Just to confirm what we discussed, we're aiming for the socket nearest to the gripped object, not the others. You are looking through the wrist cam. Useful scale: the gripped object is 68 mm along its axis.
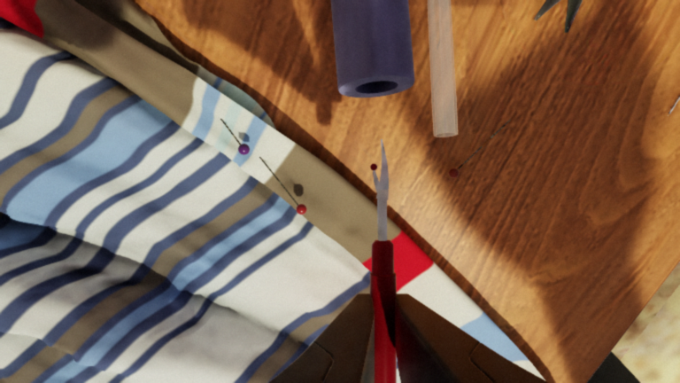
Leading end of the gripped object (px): [382, 139]
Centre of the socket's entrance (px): [376, 87]
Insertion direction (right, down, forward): [-0.08, -1.00, 0.00]
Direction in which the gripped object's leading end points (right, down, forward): [-0.01, -1.00, -0.03]
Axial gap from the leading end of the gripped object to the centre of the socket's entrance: 14.4 mm
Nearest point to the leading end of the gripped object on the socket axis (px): [380, 139]
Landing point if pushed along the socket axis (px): [377, 86]
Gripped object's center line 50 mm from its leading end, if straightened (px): [397, 322]
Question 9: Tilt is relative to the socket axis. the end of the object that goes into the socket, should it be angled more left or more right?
left
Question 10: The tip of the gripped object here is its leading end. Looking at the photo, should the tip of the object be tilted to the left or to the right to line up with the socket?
To the left.
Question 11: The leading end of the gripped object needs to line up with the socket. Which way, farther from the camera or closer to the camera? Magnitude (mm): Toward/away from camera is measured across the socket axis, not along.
Farther, 0.9 mm
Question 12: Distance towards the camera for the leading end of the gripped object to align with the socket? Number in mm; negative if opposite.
-0.9
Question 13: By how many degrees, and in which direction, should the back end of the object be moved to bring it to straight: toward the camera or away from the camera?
2°, toward the camera
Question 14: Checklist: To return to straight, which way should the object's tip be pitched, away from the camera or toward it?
The tip should be pitched 2° away from the camera.
